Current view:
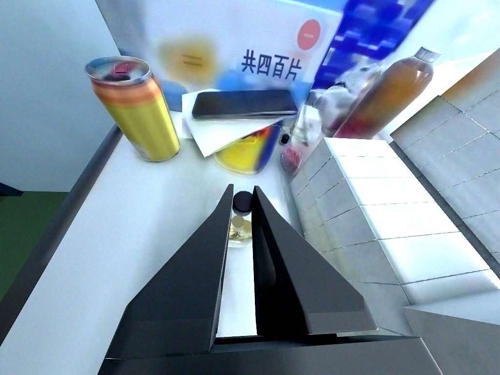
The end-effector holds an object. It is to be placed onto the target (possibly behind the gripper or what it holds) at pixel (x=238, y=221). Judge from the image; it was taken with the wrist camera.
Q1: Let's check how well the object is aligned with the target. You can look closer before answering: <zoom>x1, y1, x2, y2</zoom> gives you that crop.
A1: <zoom>190, 160, 290, 260</zoom>
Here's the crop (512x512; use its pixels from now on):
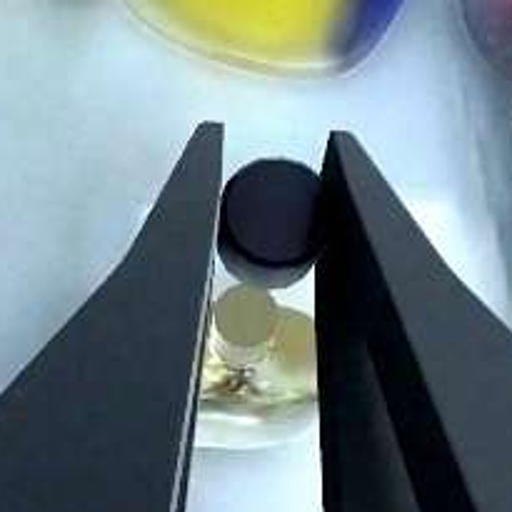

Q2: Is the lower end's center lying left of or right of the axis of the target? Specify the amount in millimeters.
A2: Right, 0.4 mm

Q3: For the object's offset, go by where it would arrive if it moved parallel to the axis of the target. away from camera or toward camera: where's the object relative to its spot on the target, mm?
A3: away from camera, 1.8 mm

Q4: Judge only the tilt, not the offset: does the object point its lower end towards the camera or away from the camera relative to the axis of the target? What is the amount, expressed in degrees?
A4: Away, 8°

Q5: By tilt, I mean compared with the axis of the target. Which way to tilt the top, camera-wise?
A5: Away from the camera.
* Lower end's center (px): [268, 238]
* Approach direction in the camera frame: [-0.15, 0.51, 0.85]
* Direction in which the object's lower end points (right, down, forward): [-0.14, 0.38, 0.91]
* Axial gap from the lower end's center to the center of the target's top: 29.3 mm
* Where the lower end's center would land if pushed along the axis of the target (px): [251, 305]
